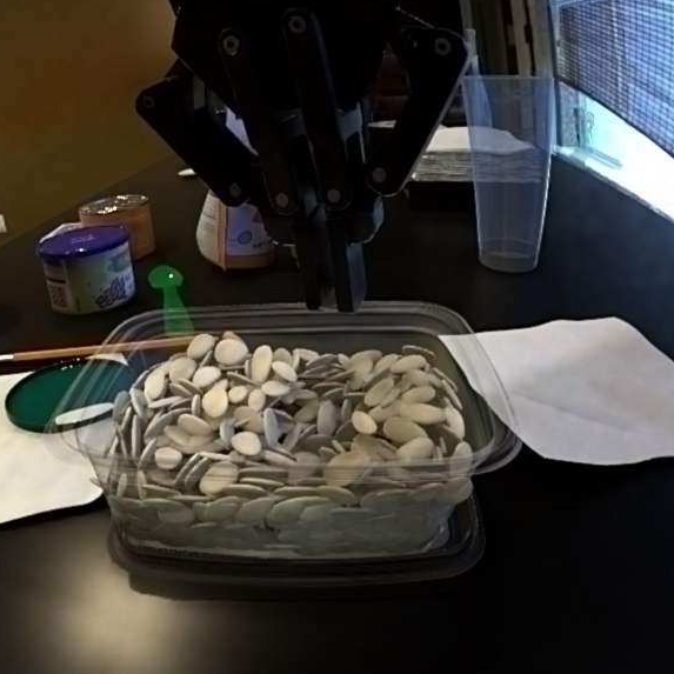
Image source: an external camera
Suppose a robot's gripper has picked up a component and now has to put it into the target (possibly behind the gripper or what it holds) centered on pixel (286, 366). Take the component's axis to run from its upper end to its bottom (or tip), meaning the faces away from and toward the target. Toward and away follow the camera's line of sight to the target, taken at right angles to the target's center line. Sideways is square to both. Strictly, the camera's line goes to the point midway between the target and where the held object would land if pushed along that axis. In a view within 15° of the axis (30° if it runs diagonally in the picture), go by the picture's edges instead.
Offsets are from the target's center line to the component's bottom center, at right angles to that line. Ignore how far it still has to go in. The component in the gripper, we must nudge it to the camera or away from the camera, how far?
Away from the camera, 5.2 mm.
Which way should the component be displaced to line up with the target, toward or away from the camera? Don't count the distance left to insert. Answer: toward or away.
away
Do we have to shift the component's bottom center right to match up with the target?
no
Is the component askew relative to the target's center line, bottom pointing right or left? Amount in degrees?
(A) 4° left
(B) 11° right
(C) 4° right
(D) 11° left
B
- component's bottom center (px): (333, 300)
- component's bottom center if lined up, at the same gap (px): (283, 296)
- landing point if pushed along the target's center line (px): (332, 371)
